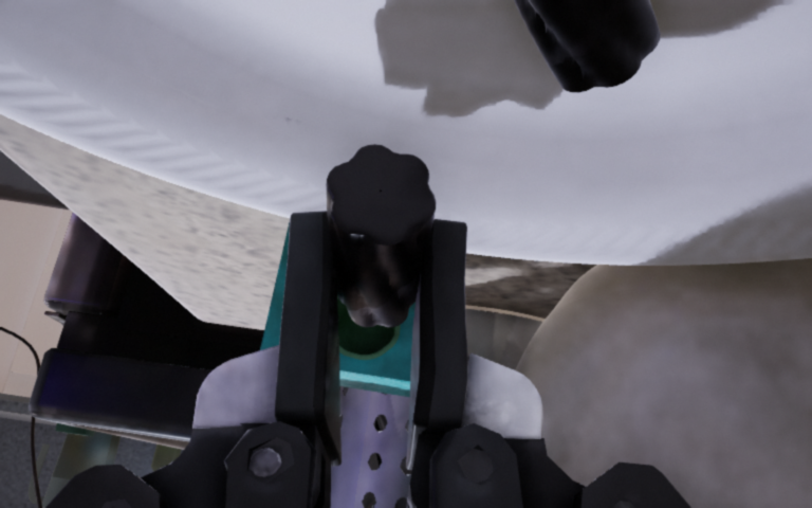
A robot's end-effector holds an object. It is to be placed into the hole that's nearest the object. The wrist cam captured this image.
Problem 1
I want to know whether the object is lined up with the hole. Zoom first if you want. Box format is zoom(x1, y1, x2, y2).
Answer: zoom(220, 130, 550, 460)
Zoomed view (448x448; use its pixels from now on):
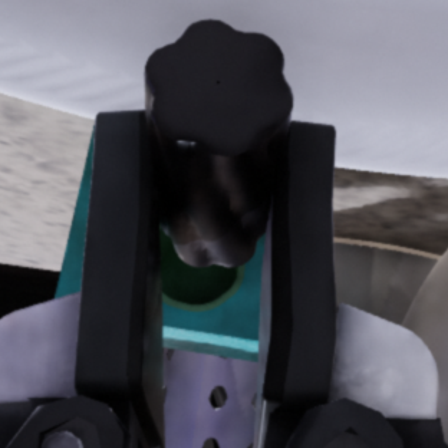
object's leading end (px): (214, 220)
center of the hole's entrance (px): (193, 259)
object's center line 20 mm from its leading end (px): (212, 165)
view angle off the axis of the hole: 14.3 deg
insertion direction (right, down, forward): [-0.02, 0.34, 0.94]
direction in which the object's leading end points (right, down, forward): [-0.03, 0.40, 0.92]
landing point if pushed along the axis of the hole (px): (218, 279)
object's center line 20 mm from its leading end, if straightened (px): (210, 175)
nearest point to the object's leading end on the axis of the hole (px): (183, 196)
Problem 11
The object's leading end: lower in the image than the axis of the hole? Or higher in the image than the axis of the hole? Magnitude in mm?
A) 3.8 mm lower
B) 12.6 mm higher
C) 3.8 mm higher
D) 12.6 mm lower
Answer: A
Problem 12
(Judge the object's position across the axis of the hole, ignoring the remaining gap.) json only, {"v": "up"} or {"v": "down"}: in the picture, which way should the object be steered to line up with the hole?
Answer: {"v": "up"}
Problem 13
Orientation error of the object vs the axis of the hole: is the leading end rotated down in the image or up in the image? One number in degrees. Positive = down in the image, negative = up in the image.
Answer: 3.7
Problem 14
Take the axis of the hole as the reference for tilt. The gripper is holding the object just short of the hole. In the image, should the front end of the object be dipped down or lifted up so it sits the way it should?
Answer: up
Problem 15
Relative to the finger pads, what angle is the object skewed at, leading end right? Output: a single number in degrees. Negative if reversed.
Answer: 1.9
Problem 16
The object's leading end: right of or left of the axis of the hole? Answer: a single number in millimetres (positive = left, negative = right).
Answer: -4.5
